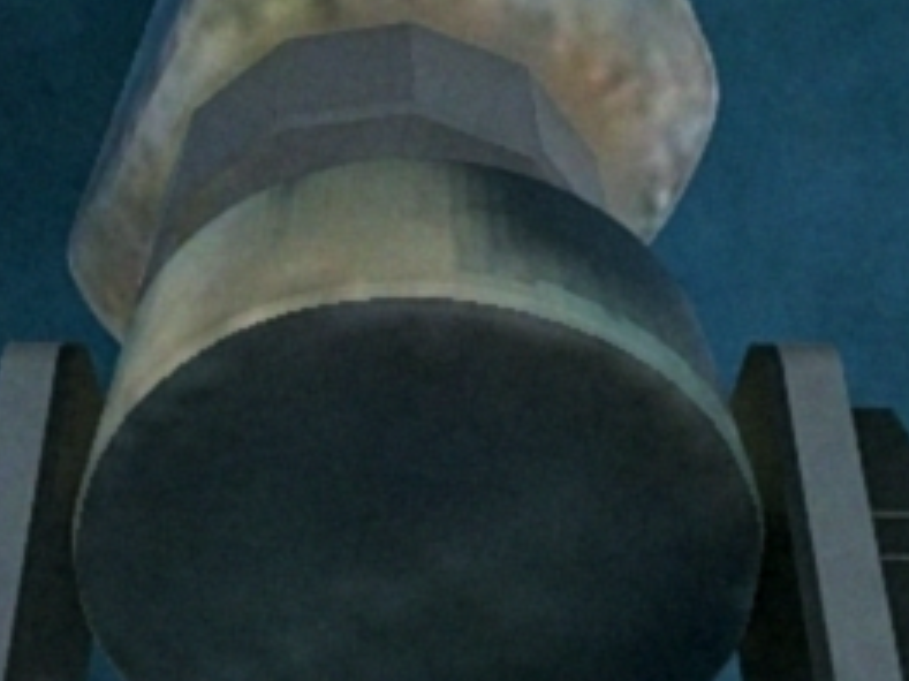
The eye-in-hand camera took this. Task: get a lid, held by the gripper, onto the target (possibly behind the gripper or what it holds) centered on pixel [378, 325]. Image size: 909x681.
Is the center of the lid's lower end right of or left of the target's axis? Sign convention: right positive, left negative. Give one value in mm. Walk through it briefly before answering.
Leading end at (410, 427), target at (378, 325)
Gap along the axis ≈ 19.5 mm
Pushed straight on, it lands at (409, 322)
Its miss has a component of 30.3 px right
Scale that way ≈ 8.87 px/mm
Offset = 30.3 / 8.87 = 3.4 mm
So: 3.4
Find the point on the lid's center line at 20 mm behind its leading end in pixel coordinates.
(413, 557)
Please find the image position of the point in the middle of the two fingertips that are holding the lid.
(413, 409)
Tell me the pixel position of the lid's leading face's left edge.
(114, 427)
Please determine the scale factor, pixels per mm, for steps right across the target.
8.9
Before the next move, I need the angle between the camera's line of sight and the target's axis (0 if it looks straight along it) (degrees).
33°
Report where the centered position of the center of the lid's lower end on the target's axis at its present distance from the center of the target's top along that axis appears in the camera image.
(377, 430)
